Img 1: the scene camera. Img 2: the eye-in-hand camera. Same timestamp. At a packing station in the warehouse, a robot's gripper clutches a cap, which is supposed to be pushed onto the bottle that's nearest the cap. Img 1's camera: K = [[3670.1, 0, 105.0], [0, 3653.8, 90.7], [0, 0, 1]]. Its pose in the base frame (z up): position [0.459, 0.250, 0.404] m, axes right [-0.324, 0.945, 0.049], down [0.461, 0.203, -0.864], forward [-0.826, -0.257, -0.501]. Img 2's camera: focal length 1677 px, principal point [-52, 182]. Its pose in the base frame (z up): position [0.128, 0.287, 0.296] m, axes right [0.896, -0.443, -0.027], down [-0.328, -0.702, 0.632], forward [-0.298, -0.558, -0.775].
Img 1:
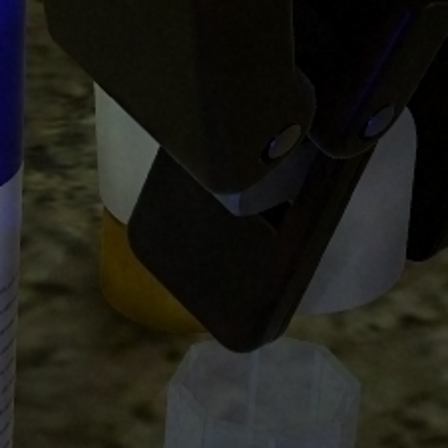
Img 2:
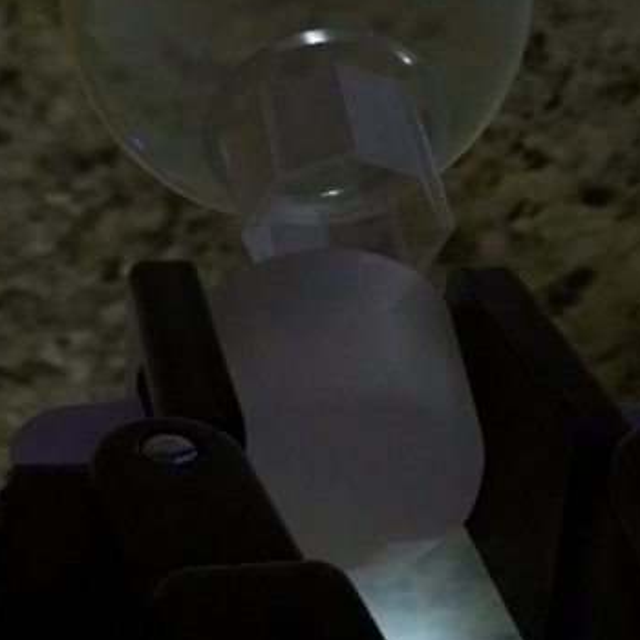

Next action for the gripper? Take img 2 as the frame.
Shift the cap 6 mm to the right and 1 mm toward the viewer. Then slide it straight on.
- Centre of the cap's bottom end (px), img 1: [286, 250]
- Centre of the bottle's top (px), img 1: [264, 383]
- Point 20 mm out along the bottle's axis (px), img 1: [277, 241]
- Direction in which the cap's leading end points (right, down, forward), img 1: [-0.06, 0.86, 0.50]
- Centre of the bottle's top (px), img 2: [348, 232]
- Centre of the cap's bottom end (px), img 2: [314, 350]
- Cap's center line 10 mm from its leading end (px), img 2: [328, 422]
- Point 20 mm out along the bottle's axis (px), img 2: [380, 364]
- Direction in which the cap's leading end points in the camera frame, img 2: [0.04, -0.62, 0.78]
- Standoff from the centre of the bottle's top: 15 mm
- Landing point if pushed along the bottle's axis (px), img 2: [294, 252]
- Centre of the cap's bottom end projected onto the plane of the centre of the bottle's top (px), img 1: [276, 355]
